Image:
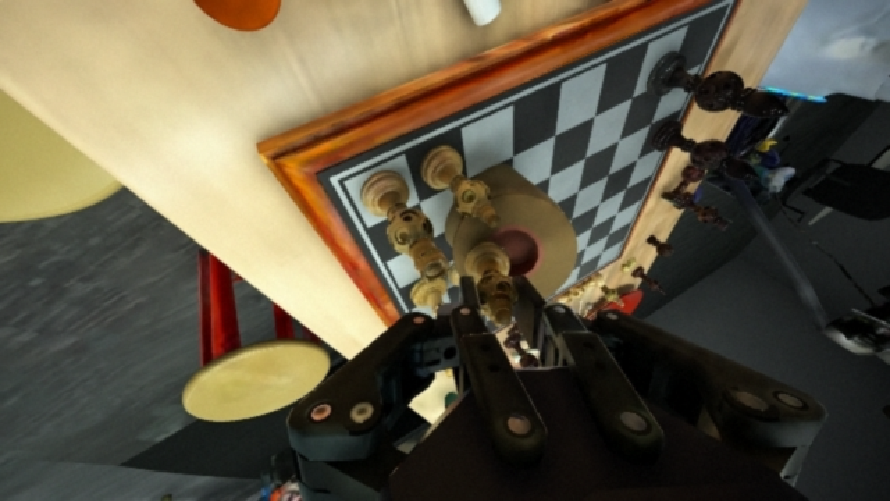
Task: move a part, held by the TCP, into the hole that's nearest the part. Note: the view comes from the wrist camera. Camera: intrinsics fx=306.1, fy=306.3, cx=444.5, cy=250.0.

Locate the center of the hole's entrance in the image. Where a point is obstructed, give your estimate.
(512, 253)
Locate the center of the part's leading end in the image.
(486, 262)
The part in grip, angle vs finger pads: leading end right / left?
right
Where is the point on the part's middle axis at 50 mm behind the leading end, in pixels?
(499, 299)
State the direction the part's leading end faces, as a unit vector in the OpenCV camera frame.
[0.01, -0.33, 0.94]
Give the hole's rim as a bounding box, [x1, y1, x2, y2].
[487, 229, 538, 276]
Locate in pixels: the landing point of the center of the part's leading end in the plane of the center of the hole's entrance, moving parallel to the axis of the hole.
(487, 256)
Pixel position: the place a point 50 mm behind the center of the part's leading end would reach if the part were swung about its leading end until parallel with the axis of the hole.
(482, 303)
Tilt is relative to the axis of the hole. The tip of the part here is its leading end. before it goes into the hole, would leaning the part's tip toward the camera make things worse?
no
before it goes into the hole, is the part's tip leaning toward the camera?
no
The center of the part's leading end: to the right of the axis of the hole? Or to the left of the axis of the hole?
left
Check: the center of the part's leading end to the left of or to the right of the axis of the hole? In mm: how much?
left, 16.4 mm
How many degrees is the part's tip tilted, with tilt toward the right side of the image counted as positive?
-9°
